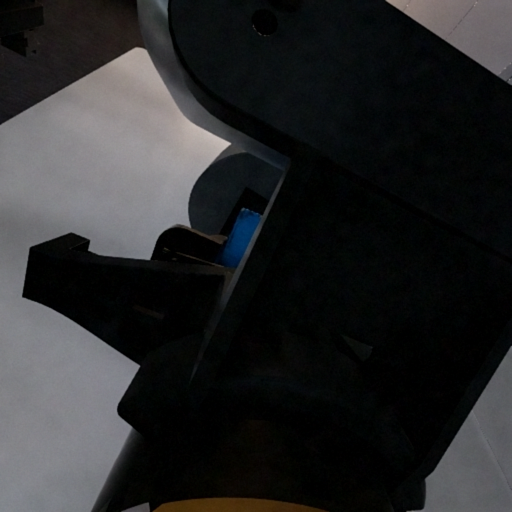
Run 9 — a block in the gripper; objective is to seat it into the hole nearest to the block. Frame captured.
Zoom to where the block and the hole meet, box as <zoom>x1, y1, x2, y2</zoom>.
<zoom>170, 120, 360, 310</zoom>
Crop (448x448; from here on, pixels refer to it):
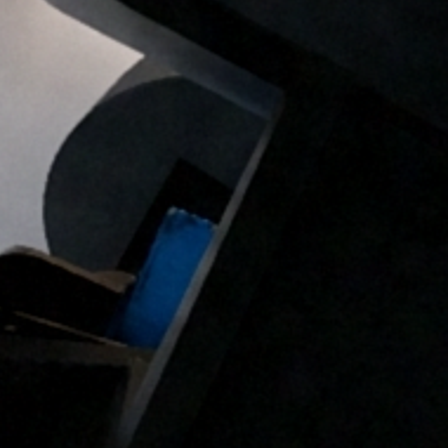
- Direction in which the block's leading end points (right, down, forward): [0.28, -0.83, 0.48]
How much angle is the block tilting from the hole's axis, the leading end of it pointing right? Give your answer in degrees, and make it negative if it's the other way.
1
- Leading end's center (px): [224, 280]
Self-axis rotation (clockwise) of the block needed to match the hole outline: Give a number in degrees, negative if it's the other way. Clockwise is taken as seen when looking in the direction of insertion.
6
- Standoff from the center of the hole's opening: 9.7 mm
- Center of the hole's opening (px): [212, 260]
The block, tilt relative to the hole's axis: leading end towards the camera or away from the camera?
Towards
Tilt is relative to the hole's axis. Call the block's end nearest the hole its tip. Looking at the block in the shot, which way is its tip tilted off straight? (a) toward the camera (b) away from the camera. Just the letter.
a
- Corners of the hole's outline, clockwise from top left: [179, 156], [326, 247], [239, 343], [113, 272]
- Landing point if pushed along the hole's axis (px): [229, 263]
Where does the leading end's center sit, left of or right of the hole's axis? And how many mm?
5.4 mm right
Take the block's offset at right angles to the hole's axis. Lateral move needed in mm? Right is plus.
-5.4 mm
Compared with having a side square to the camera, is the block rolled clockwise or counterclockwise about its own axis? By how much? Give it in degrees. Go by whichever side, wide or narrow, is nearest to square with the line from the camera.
10° clockwise
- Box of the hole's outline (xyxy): [113, 156, 326, 343]
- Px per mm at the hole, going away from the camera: 2.5
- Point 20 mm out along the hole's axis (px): [200, 298]
